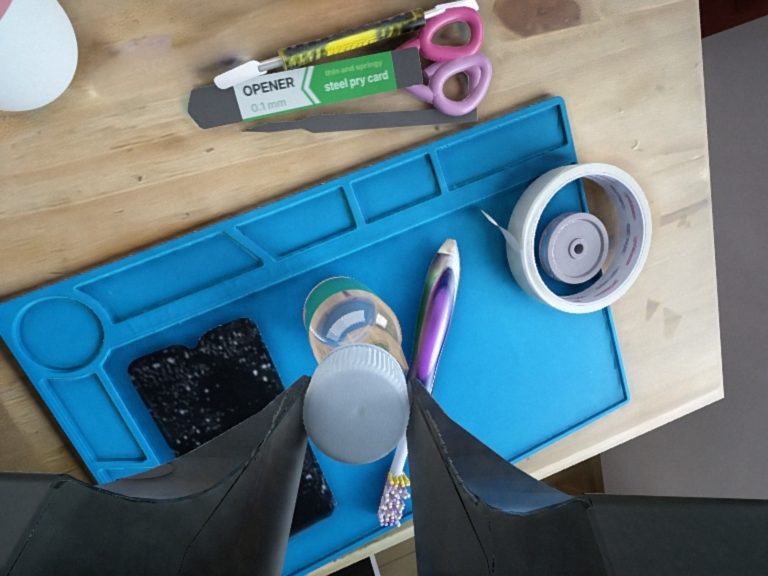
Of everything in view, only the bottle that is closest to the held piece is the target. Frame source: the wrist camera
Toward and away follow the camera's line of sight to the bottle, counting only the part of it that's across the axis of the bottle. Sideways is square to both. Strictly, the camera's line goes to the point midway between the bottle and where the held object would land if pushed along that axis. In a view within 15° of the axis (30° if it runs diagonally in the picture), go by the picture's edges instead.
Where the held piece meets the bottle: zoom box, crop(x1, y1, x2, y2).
crop(210, 250, 440, 480)
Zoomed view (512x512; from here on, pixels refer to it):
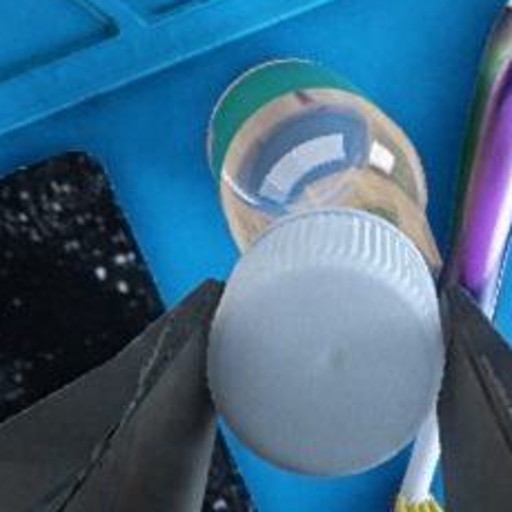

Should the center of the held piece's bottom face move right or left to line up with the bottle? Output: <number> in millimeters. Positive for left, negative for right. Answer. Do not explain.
-9.2

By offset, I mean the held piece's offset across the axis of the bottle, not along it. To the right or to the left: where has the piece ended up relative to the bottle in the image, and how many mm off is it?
To the left, 9.2 mm

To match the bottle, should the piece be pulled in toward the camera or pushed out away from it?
Pushed out

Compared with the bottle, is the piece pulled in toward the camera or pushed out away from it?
Pulled in

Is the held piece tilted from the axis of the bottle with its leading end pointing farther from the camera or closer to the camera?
Farther

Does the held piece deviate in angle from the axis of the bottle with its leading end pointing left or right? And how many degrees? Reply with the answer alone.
Right, 9.8°

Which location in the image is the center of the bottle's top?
(373, 267)

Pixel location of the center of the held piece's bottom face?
(331, 307)

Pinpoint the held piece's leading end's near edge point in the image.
(283, 216)

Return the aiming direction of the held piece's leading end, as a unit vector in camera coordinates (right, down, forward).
[-0.02, -0.11, 0.99]

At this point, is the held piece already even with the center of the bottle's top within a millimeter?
No

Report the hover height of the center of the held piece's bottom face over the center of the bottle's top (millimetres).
27.1 mm

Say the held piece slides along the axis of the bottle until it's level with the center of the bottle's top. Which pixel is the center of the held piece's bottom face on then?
(300, 245)

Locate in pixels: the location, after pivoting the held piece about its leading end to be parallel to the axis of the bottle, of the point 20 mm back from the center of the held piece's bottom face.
(361, 369)
